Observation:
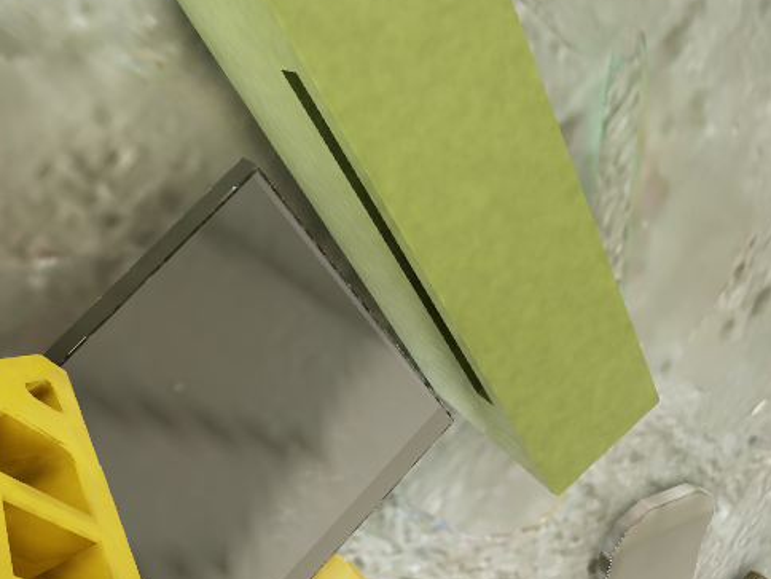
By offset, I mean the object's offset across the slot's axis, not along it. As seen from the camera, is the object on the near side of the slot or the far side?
far

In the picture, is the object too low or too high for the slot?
It's too low in the picture.

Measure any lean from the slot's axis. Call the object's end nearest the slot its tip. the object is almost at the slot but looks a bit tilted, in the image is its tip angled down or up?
its tip is angled up.
